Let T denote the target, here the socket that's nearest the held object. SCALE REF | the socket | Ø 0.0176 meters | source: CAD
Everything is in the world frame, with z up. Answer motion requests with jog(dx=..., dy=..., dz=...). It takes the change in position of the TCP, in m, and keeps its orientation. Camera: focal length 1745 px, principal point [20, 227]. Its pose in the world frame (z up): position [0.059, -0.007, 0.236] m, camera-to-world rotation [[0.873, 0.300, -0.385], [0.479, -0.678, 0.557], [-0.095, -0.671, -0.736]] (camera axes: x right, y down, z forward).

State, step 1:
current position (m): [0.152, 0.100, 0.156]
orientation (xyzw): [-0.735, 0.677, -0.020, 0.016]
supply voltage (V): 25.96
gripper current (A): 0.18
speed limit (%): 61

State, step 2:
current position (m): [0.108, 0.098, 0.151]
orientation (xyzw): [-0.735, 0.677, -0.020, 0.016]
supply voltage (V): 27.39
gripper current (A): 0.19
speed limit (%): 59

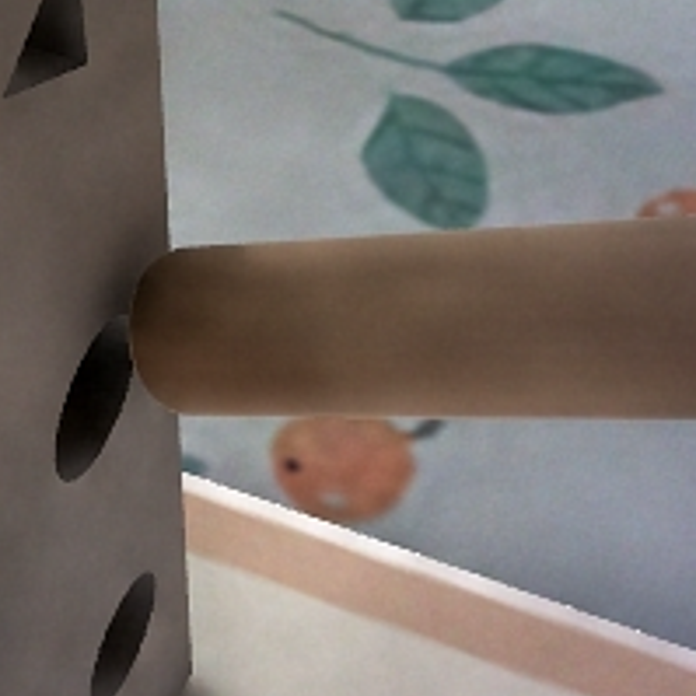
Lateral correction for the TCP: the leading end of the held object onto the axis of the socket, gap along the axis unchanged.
jog(dx=0.000, dy=-0.007, dz=-0.004)
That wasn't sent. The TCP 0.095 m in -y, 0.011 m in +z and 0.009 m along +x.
jog(dx=0.009, dy=-0.095, dz=0.011)
